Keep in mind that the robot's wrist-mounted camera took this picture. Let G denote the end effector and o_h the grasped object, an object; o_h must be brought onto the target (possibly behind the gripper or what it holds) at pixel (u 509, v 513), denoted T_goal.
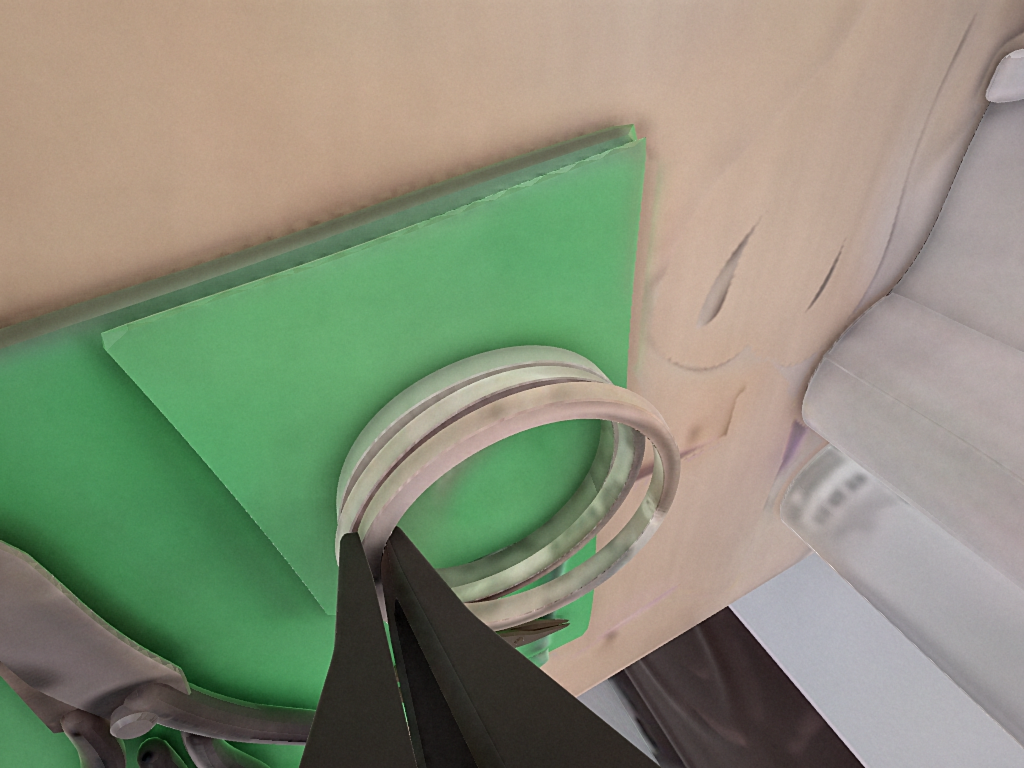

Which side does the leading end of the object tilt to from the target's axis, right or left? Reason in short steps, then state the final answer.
Leading end at [527, 516]
10 mm back along its center line: [543, 547]
If it were straight, that would be at [546, 546]
The difference has a component of 3.4 px left
At about 4.1 px/mm, that's 3.4 / 4.1 = 0.8 mm
Its back end leans asin(0.8 / 10) = 5° that way, so its leading end points right
=> Right
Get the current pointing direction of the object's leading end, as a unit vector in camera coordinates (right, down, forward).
[-0.37, -0.60, 0.70]
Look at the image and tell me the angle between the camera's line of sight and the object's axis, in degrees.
57°
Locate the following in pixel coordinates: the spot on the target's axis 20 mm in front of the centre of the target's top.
[547, 574]
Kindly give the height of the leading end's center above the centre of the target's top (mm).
3.6 mm
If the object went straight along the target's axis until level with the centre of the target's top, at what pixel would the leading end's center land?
[520, 506]
